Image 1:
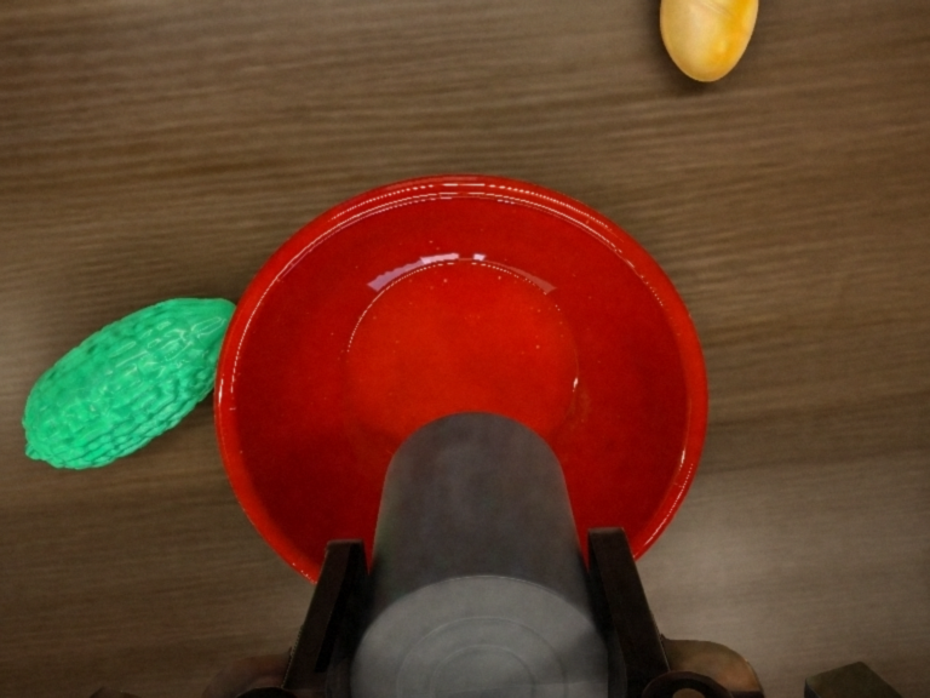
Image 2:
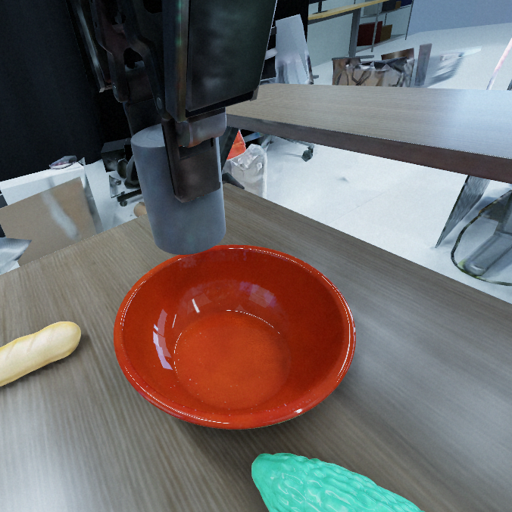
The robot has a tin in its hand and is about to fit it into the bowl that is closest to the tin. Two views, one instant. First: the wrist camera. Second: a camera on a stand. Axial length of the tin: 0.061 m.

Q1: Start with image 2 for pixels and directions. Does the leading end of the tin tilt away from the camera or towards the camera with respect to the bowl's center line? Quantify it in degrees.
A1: 0°
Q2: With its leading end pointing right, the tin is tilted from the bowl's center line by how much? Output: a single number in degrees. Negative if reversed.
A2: -1
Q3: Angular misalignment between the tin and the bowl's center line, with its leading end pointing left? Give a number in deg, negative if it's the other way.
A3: 1
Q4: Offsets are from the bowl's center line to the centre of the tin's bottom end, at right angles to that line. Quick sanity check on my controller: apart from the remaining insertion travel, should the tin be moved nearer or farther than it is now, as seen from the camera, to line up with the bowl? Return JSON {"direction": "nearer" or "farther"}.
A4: {"direction": "farther"}
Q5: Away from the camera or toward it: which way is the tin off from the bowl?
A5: toward
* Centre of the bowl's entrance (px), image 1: (461, 428)
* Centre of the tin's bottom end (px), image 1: (475, 493)
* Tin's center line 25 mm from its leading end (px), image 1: (477, 557)
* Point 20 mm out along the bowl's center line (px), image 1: (461, 456)
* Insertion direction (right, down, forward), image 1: [-0.01, -0.33, 0.95]
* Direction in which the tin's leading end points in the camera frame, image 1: [0.00, -0.34, 0.94]
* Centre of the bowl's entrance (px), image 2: (223, 308)
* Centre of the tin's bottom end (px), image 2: (189, 233)
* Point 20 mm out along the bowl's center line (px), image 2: (221, 287)
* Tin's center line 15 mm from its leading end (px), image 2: (186, 211)
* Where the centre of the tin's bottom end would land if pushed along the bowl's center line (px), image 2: (203, 313)
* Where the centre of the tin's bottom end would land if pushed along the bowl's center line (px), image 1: (471, 385)
